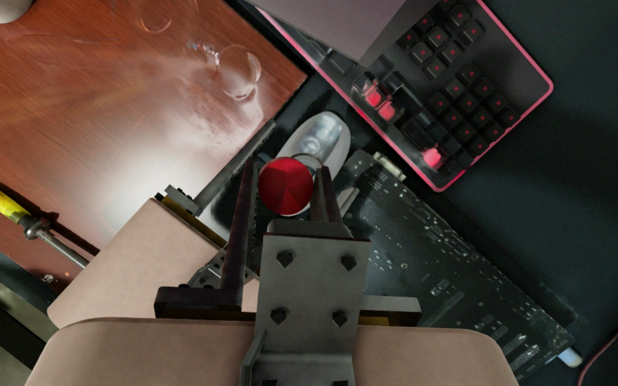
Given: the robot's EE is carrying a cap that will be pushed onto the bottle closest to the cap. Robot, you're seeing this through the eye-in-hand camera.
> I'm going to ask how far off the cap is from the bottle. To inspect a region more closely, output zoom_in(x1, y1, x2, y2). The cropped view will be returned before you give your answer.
zoom_in(210, 100, 350, 240)
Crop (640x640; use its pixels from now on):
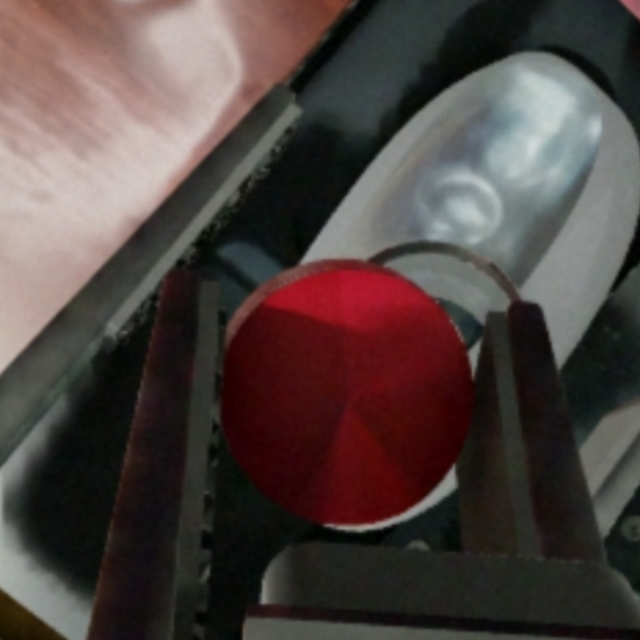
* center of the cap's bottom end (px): (339,381)
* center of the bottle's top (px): (422,370)
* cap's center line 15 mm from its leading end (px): (347,396)
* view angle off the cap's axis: 8°
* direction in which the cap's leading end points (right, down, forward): [-0.12, -0.14, 0.98]
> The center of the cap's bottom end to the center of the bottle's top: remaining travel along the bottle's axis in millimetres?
Can't tell exactly when looking along the axis: probably 2 to 25 mm. A look from the side would settle it.
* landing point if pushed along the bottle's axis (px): (343,373)
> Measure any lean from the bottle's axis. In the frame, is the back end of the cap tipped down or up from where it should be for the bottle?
up
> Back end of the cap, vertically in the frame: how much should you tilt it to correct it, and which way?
4°, down
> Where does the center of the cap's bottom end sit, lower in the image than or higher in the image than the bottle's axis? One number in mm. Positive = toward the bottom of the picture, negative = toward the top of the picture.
0
